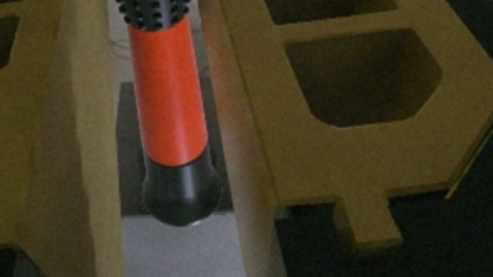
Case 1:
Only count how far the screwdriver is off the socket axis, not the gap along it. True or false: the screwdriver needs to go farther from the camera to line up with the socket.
True
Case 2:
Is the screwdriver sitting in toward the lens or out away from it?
in
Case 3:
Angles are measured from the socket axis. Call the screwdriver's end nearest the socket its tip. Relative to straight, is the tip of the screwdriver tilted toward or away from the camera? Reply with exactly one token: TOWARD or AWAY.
AWAY
